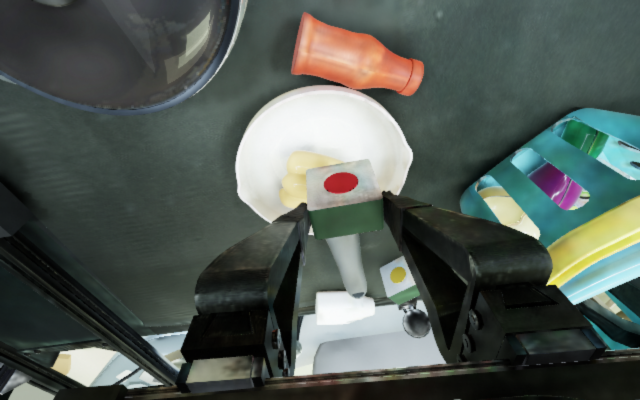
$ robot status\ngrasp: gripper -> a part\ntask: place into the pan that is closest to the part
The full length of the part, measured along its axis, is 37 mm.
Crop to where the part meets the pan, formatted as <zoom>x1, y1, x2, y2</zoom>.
<zoom>180, 0, 500, 320</zoom>
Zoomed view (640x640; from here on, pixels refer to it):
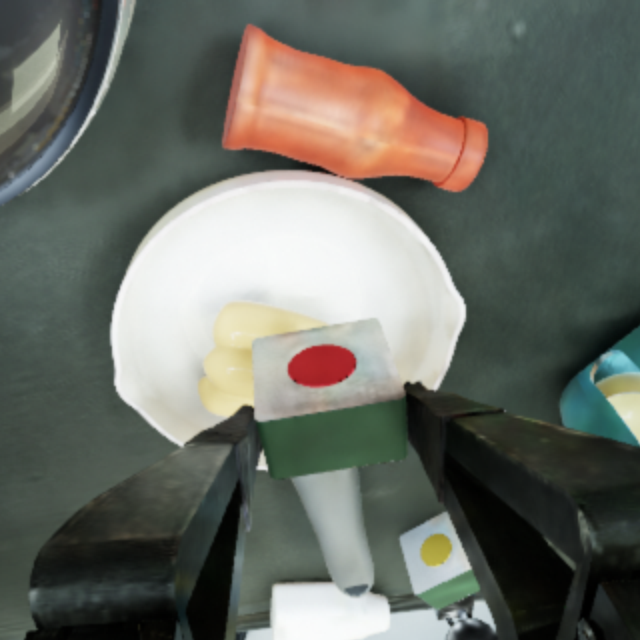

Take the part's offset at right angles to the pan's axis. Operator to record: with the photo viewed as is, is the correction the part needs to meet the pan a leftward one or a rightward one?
Leftward

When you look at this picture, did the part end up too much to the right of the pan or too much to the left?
right

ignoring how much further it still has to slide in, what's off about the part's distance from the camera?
it's too close

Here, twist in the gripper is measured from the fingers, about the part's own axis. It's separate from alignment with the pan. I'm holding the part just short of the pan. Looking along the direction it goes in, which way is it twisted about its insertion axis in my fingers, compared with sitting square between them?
Counterclockwise

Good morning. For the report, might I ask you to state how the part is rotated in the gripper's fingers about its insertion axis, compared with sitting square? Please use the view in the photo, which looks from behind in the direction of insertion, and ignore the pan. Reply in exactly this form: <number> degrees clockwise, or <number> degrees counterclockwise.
4 degrees counterclockwise
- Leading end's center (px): (319, 356)
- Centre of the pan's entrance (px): (286, 351)
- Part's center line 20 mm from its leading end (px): (326, 399)
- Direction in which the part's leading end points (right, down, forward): [-0.06, -0.63, 0.77]
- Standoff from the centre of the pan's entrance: 22 mm
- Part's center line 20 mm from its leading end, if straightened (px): (327, 399)
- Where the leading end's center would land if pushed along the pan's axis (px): (310, 317)
